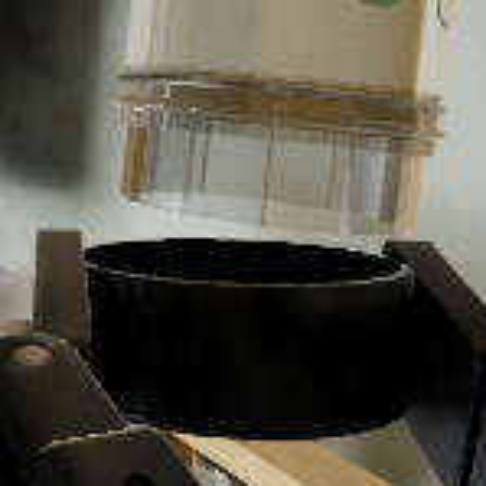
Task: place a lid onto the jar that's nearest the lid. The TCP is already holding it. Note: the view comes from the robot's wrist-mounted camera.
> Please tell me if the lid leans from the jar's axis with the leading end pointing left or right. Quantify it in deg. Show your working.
Leading end at (236, 258)
10 mm back along its center line: (235, 325)
If it were straight, that would be at (228, 324)
The difference has a component of 6.4 px right
At about 6.84 px/mm, that's 6.4 / 6.84 = 0.9 mm
Its rear end leans asin(0.9 / 10) = 5° that way, so its leading end points left
Answer: 5° left
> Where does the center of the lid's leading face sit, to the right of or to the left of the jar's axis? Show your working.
Leading end at (236, 258), jar at (263, 212)
Gap along the axis ≈ 7.0 mm
Pushed straight on, it lands at (241, 211)
Its miss has a component of 21.6 px left
Scale that way ≈ 6.8 px/mm
Offset = 21.6 / 6.8 = 3.2 mm
Answer: left
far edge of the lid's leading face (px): (240, 238)
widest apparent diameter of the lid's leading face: 344 px
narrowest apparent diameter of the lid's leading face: 47 px
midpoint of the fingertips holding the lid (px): (223, 286)
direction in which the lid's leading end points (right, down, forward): [0.01, -1.00, -0.01]
